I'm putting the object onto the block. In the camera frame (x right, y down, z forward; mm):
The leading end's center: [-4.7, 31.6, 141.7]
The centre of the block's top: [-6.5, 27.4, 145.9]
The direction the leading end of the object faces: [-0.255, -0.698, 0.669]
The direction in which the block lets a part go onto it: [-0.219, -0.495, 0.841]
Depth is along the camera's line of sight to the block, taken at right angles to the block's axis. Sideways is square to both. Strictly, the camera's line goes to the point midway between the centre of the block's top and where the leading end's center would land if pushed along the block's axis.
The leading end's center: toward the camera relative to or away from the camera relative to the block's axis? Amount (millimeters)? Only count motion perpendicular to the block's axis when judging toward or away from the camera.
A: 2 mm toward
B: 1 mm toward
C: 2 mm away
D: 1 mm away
C
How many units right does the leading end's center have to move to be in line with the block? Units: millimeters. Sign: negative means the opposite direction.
0
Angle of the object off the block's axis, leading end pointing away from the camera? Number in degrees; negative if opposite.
-15
